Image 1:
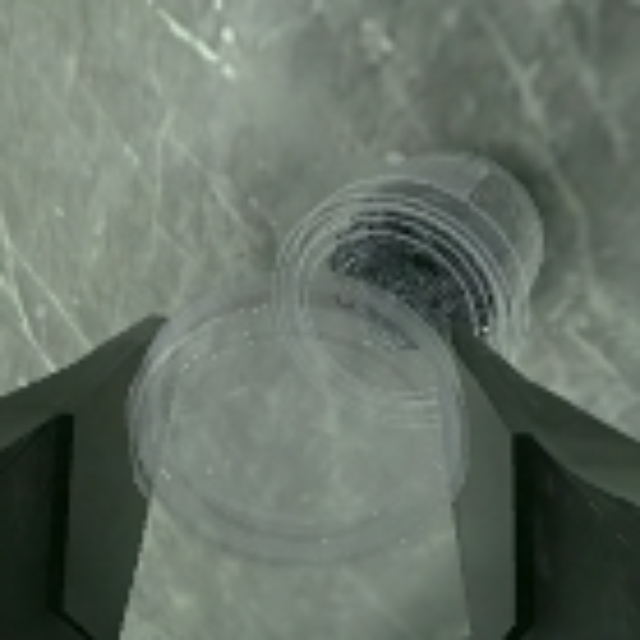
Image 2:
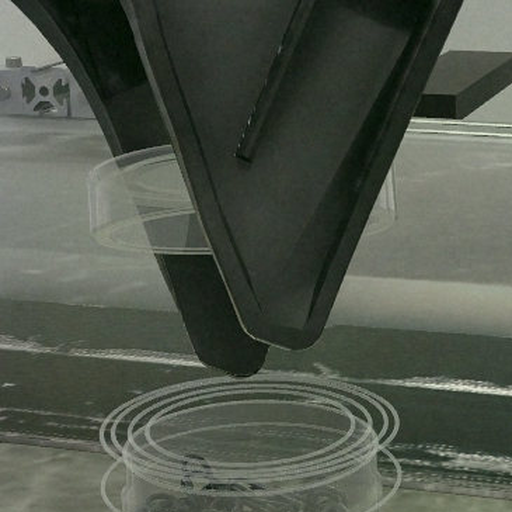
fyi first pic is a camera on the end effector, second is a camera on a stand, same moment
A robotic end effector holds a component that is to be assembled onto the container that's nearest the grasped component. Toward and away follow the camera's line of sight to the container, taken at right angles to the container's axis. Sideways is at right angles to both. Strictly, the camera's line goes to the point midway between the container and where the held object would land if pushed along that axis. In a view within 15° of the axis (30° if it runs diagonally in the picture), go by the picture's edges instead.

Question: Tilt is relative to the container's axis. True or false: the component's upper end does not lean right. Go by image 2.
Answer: true
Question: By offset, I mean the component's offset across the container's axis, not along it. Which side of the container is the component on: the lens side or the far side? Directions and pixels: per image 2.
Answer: the lens side
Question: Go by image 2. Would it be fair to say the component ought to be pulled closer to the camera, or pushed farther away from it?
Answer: pushed
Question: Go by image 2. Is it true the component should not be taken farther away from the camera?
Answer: No
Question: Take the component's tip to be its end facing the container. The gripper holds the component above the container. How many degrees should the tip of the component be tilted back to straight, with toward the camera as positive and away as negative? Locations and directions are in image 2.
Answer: -23°
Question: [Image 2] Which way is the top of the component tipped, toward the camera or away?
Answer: away
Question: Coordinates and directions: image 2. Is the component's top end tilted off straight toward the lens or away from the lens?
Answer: Away from the lens, 23 degrees.
